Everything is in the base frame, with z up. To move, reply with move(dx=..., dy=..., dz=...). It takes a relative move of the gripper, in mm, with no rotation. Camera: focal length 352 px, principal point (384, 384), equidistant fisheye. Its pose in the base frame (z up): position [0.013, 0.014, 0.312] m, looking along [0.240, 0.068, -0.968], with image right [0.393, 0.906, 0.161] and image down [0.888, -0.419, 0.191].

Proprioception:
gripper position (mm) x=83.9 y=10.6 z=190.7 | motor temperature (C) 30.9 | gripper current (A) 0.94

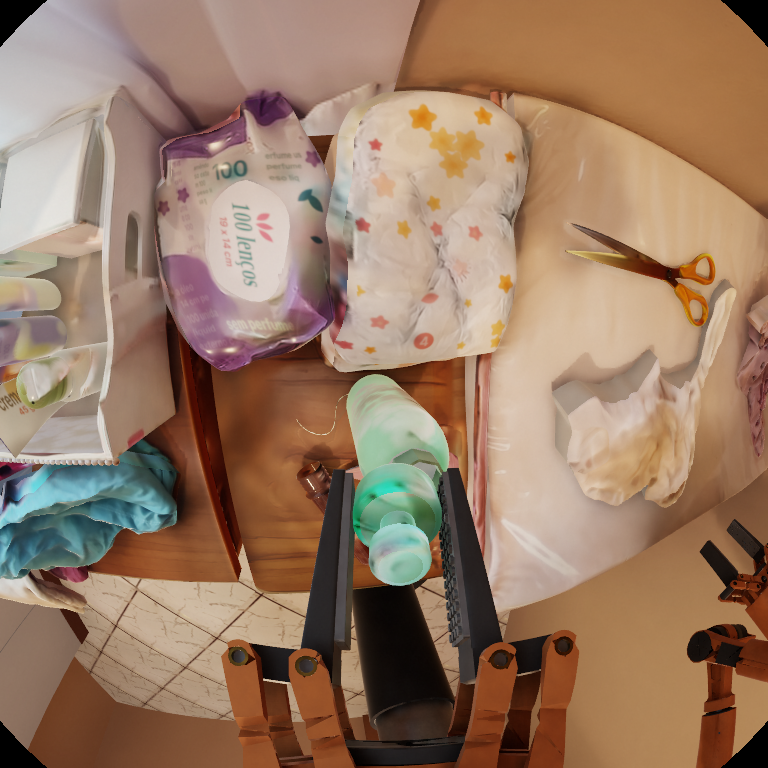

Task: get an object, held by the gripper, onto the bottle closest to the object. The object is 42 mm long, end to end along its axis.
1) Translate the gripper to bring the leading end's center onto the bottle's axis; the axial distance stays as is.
move(dx=14.7, dy=12.7, dz=0.0)

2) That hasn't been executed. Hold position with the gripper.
move(dx=0.0, dy=0.0, dz=0.0)
